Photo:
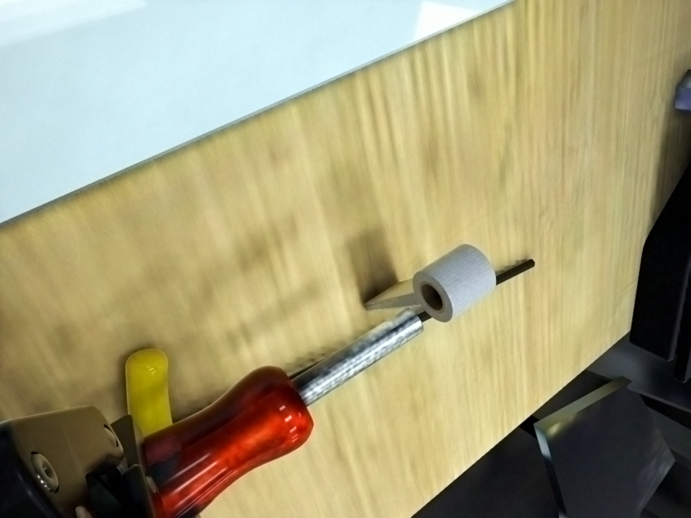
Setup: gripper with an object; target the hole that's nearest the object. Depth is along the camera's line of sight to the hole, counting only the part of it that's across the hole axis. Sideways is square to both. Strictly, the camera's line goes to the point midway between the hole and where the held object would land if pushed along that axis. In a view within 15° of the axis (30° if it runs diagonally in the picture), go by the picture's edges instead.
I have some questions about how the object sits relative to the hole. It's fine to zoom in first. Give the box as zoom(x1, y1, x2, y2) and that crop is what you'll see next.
zoom(330, 250, 480, 400)
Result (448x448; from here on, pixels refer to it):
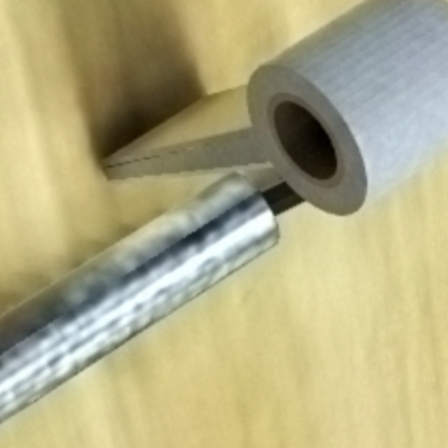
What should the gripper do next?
Swing the object's rear end 7° to the near side, pivoting on its leading end. Move the object 3.3 mm toward the top of the picture. Then push it straight in.
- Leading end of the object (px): (254, 207)
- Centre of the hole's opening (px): (304, 140)
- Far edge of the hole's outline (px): (286, 153)
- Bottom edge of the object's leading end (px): (277, 243)
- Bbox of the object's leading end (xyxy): [228, 170, 280, 244]
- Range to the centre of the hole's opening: 20.8 cm
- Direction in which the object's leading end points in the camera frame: [0.83, -0.47, 0.29]
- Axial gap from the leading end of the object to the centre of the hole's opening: 10.9 mm
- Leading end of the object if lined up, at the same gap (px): (238, 184)
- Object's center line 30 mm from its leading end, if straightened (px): (55, 340)
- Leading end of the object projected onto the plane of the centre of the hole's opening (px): (320, 162)
